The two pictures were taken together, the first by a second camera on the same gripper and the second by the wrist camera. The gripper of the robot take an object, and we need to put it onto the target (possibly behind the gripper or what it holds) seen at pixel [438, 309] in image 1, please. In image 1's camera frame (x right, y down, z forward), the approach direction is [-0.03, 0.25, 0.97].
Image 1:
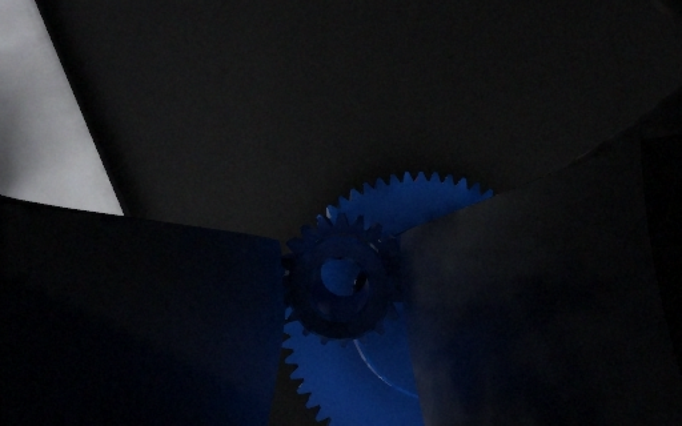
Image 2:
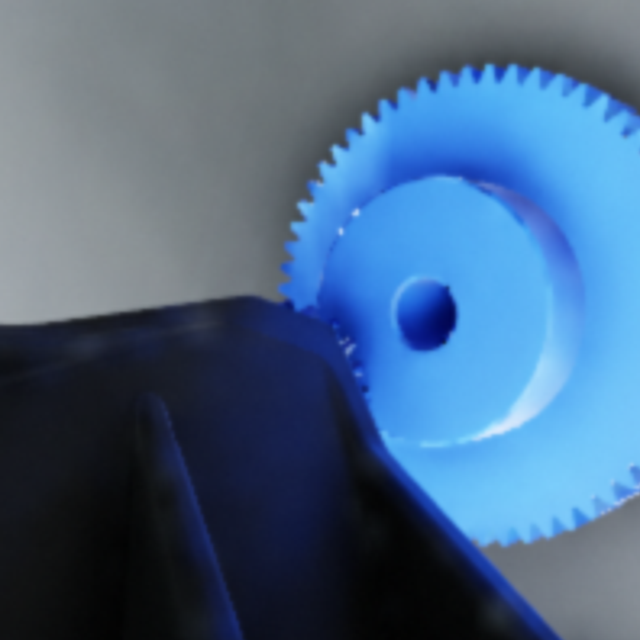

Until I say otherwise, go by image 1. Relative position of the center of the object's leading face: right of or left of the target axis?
Left
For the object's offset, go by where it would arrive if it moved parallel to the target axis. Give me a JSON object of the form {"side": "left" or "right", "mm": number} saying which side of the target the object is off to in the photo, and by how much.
{"side": "left", "mm": 18.2}
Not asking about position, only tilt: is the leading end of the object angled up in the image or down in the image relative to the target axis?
Up
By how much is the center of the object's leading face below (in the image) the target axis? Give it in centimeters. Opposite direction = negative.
-0.64
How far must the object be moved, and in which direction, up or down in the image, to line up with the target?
6.4 mm down
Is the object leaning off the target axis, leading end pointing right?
Yes
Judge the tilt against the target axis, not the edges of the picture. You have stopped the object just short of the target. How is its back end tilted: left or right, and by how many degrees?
Left, 4°
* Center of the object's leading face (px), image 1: (344,272)
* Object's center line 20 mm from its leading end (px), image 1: (339,289)
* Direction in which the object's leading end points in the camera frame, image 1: [0.04, 0.00, 1.00]
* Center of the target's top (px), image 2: (423,313)
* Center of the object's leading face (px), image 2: (293,382)
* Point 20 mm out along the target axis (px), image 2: (328,317)
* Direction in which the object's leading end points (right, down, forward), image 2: [0.47, -0.32, 0.82]
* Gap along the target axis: 0.44 cm
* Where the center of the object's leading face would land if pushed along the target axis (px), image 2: (313,379)
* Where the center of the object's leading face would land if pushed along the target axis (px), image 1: (343,275)
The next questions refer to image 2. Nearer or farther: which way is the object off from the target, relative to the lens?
Farther
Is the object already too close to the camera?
No
